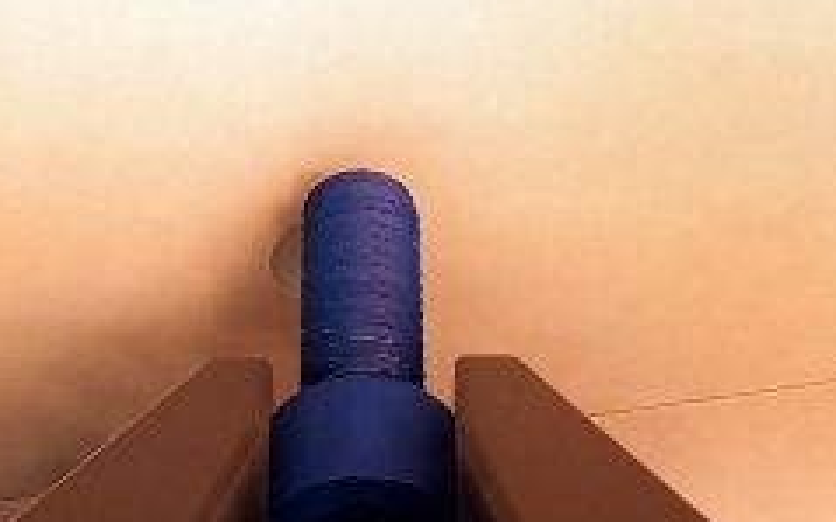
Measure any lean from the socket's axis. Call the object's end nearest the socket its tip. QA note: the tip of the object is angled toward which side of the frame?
Right
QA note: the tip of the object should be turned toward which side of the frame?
Left
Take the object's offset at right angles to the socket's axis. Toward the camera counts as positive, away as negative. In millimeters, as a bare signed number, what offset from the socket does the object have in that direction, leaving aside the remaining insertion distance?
6.7
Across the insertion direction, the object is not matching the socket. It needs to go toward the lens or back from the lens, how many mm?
Back from the lens, 6.7 mm.
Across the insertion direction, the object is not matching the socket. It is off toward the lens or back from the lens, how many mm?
Toward the lens, 6.7 mm.
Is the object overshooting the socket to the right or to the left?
right
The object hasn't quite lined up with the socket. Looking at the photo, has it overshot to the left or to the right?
It has overshot to the right.
